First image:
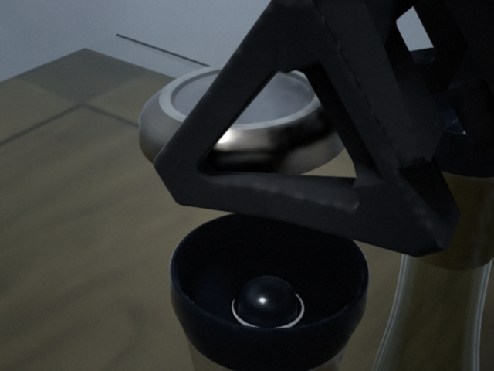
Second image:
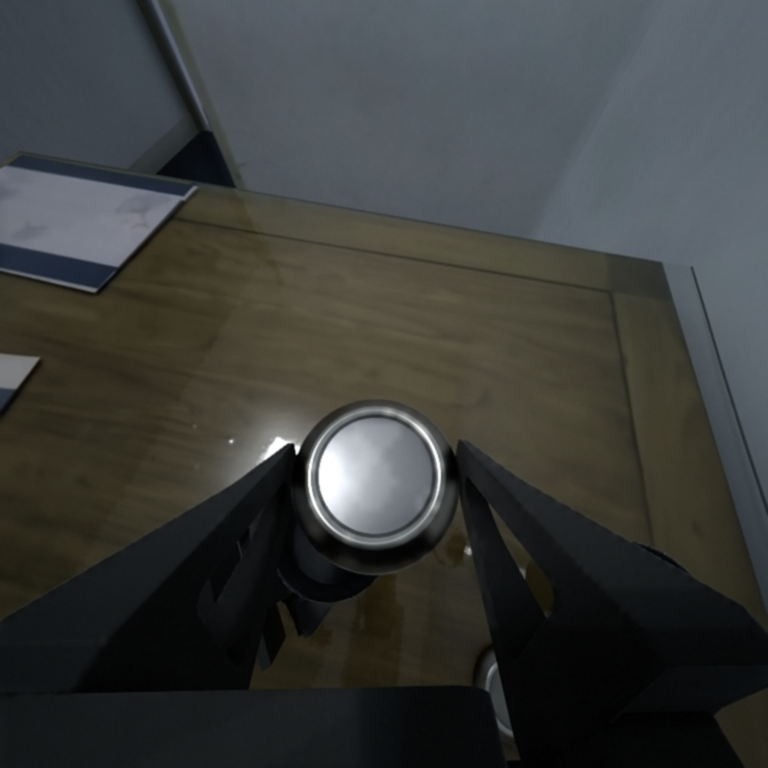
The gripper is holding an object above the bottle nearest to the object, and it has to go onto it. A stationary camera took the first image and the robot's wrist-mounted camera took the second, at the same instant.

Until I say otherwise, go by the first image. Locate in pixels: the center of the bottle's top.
(269, 264)

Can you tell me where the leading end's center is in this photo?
(244, 132)

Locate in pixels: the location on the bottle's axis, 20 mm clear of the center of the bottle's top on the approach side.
(271, 207)

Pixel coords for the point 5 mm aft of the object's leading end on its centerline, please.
(243, 117)

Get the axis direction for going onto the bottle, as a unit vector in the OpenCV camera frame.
[-0.02, 0.85, 0.52]

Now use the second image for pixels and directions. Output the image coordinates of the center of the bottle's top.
(332, 524)

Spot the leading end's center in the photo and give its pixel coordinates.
(375, 477)

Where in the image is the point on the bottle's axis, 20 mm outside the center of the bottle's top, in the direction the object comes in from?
(325, 525)

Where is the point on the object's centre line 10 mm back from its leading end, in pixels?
(375, 471)

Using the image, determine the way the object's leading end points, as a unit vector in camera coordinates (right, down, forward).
[-0.02, 0.51, 0.86]

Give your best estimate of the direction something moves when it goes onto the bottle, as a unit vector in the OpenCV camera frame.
[-0.01, 0.44, 0.90]

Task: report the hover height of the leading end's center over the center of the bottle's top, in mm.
30.4 mm

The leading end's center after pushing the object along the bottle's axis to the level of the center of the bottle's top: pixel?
(376, 485)

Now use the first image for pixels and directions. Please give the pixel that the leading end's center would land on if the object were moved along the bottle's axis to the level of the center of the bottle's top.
(243, 216)

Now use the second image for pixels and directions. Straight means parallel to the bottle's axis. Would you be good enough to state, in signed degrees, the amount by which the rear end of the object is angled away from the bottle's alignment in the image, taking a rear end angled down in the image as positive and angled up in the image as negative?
-4°

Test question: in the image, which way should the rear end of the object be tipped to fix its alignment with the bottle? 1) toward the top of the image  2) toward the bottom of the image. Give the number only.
2

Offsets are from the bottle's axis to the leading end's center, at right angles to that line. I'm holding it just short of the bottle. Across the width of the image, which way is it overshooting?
To the right.

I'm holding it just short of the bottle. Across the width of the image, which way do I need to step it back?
To the left.

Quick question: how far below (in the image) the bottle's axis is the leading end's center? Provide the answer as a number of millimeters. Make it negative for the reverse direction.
-17.2

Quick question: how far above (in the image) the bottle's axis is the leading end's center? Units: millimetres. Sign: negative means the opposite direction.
17.2
